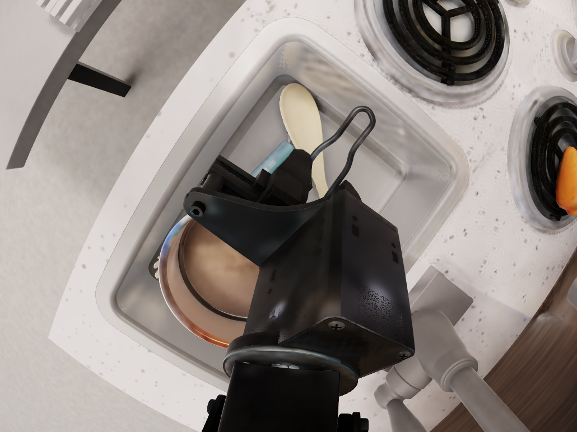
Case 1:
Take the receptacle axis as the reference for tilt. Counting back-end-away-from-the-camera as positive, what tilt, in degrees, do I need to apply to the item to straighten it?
-5 degrees
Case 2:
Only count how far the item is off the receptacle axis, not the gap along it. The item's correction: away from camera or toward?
Toward the camera.
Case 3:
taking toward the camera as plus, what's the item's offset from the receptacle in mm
-7.8 mm
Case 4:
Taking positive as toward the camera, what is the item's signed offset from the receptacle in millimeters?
-7.8 mm
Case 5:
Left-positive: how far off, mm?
21.0 mm
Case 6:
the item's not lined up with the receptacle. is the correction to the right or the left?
to the right
